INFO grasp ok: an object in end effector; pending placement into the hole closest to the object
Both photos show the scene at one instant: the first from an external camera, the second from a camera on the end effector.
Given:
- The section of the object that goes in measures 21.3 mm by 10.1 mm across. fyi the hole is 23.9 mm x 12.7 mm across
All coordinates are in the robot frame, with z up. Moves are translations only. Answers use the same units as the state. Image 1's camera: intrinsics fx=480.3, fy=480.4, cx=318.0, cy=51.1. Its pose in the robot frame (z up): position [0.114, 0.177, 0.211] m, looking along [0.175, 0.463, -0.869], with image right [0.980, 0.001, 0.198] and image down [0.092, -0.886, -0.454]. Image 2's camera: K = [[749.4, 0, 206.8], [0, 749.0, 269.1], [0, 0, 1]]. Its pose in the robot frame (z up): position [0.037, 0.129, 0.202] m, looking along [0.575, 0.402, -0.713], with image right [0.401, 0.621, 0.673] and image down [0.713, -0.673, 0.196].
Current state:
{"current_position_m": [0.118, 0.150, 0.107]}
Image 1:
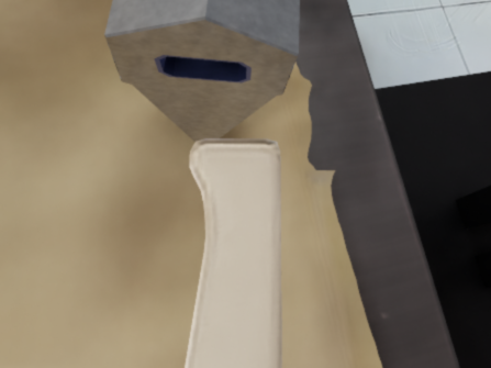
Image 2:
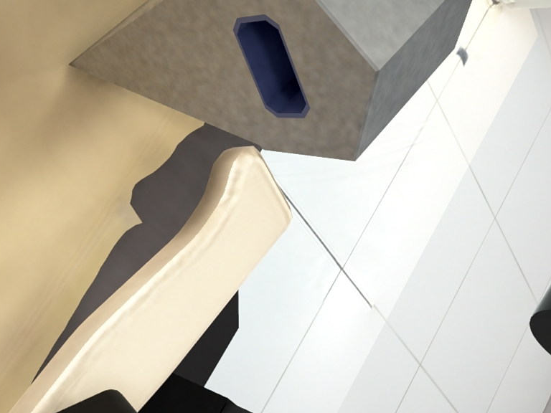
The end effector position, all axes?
[0.118, 0.150, 0.107]
